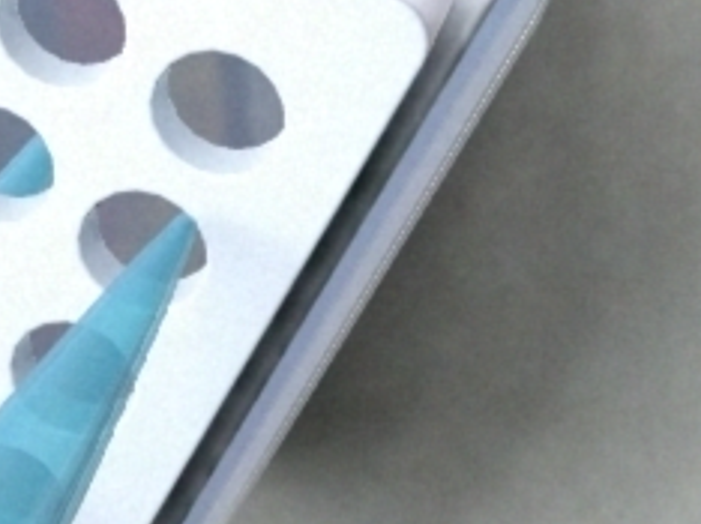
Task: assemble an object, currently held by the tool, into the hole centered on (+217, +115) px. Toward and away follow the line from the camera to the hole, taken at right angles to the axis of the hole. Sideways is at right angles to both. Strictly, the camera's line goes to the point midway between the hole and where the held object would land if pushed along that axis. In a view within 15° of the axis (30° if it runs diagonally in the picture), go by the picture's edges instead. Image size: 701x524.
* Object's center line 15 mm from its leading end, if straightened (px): [116, 360]
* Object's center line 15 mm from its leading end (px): [111, 340]
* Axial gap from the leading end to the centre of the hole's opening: 2.4 mm
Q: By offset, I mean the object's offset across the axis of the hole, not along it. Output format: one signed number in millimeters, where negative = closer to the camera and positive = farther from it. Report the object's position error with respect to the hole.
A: 6.0
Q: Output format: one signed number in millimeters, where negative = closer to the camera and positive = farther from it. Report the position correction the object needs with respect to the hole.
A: -6.0
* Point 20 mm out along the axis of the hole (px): [125, 283]
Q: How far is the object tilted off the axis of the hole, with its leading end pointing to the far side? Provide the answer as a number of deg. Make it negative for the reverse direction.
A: 3.4
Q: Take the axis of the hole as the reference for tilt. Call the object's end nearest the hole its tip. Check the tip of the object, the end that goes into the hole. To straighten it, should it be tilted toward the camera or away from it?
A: Toward the camera
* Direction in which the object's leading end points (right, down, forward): [0.29, -0.24, 0.93]
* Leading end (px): [186, 225]
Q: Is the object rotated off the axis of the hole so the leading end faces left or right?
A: Right
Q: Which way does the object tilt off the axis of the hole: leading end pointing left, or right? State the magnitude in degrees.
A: 2.6° right
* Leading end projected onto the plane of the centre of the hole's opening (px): [196, 206]
